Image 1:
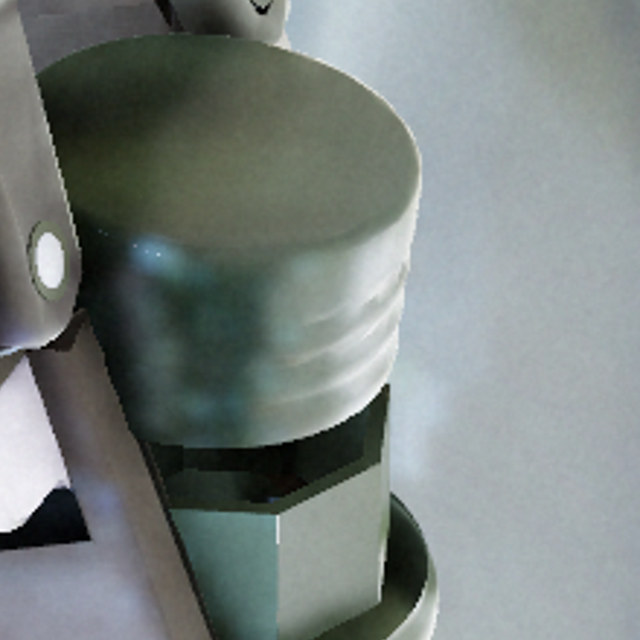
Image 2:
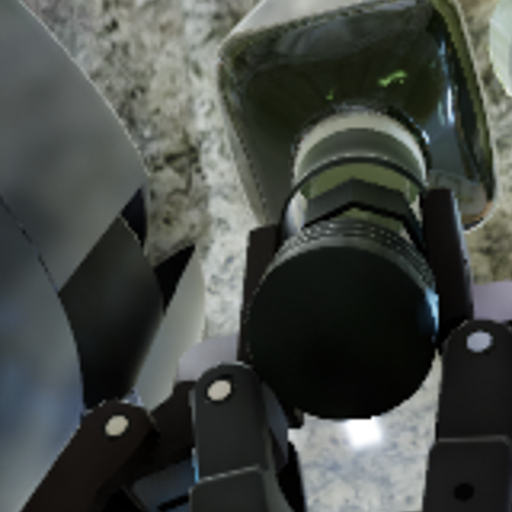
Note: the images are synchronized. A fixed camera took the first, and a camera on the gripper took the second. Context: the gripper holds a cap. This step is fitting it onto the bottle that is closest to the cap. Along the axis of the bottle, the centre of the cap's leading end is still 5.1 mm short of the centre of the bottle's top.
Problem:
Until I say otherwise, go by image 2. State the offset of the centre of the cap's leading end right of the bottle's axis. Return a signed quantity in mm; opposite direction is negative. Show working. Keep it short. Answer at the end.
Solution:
Leading end at (350, 301), bottle at (359, 267)
Gap along the axis ≈ 5.1 mm
Pushed straight on, it lands at (350, 289)
Its miss has a component of 9.2 px left
Scale that way ≈ 5.48 px/mm
Offset = 9.2 / 5.48 = 1.7 mm
Answer: -1.7

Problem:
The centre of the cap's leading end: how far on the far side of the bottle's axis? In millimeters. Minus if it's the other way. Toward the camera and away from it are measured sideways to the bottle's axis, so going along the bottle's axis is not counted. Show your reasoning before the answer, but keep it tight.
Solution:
Image 2: leading end at (350, 301), bottle at (359, 267)
Image 1: leading end at (190, 330), bottle at (226, 414)
Let g be the gap along the axis, d the offset away from image 2's camera, and s the offset to the right in image 2
s ≈ -1.7 mm
In image 2 it looks 6.1 mm out along the axis: 0.4 g + 0.92 d + 0.01 s = 6.1
In image 1 it looks 6.4 mm out along the axis: 0.8 g + 0.34 d - 0.49 s = 6.4
Solving: g = 5.1 mm, d = 4.4 mm
Answer: 4.4

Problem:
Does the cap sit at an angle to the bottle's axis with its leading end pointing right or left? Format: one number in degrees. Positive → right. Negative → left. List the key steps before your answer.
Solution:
Leading end at (350, 301)
10 mm back along its center line: (344, 322)
If it were straight, that would be at (349, 326)
The difference has a component of 5.1 px left
At about 5.97 px/mm, that's 5.1 / 5.97 = 0.9 mm
Its tail end leans asin(0.9 / 10) = 5° that way, so its leading end points right
Answer: 5

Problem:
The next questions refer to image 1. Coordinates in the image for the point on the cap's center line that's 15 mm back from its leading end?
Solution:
(211, 162)

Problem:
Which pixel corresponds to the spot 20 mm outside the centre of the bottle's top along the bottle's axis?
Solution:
(225, 195)

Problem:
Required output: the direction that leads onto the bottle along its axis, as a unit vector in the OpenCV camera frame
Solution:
[0.00, 0.82, 0.57]

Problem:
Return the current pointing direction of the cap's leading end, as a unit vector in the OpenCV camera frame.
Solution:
[-0.11, 0.83, 0.55]

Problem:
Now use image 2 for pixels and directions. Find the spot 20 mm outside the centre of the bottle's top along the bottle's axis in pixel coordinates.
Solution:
(359, 316)

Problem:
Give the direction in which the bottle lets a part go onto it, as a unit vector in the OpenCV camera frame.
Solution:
[0.00, -0.28, 0.96]

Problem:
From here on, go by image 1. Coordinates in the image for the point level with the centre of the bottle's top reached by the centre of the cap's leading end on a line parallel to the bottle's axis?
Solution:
(191, 384)

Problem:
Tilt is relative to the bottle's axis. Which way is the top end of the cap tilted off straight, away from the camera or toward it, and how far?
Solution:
Away from the camera, 2 degrees

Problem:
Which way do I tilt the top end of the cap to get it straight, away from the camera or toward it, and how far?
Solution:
Toward the camera, 2 degrees
